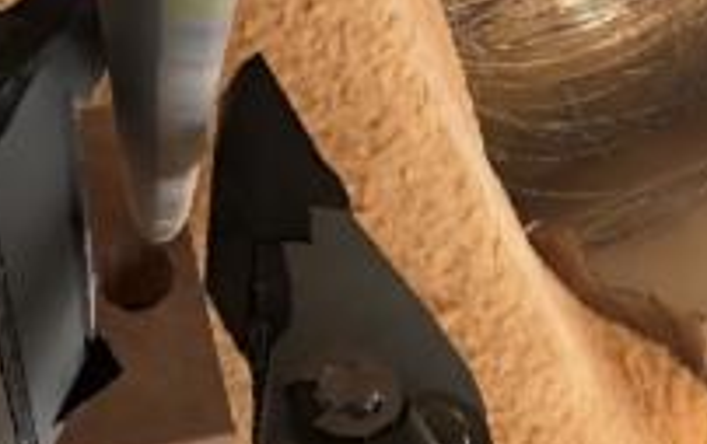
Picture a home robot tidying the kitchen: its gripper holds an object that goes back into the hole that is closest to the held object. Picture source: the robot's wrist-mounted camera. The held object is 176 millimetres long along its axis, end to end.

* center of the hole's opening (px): [135, 274]
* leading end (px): [158, 218]
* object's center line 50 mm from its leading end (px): [160, 168]
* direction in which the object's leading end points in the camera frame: [-0.02, 0.13, 0.99]
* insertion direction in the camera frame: [-0.01, 0.43, 0.90]
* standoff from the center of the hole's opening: 4 mm
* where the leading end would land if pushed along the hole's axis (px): [158, 227]
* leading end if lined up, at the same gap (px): [134, 267]

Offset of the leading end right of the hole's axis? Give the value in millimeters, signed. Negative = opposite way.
5

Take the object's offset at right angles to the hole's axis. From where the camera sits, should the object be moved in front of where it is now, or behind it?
in front

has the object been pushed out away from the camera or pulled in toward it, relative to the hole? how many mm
pushed out away from the camera, 11 mm

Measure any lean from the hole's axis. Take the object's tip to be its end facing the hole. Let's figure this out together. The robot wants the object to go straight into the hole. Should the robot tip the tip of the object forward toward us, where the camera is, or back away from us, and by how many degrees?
Forward toward us, 18 degrees.

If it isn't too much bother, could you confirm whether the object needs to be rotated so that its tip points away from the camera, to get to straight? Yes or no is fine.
No
